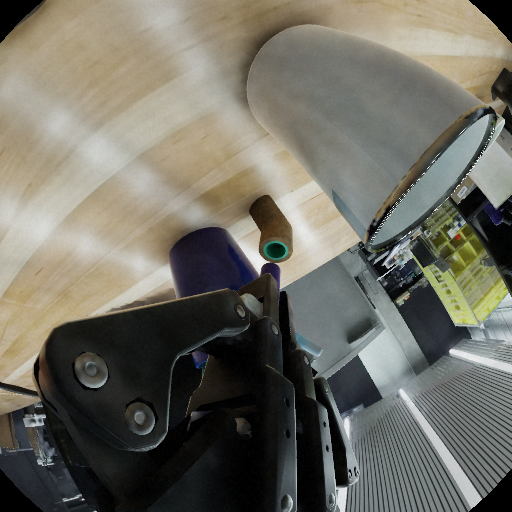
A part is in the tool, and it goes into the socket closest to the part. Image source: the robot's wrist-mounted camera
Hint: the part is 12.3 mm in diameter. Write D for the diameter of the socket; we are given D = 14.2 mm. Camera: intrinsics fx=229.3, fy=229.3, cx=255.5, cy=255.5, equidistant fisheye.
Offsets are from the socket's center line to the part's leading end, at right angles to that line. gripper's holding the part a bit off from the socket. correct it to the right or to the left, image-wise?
to the right
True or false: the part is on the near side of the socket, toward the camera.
True
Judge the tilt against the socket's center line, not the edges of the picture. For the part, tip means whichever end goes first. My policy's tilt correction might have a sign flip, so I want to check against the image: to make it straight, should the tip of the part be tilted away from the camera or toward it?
The tip should be tilted toward the camera.
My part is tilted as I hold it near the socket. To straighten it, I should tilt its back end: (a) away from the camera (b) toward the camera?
a
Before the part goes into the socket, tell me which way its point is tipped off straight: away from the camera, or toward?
Away
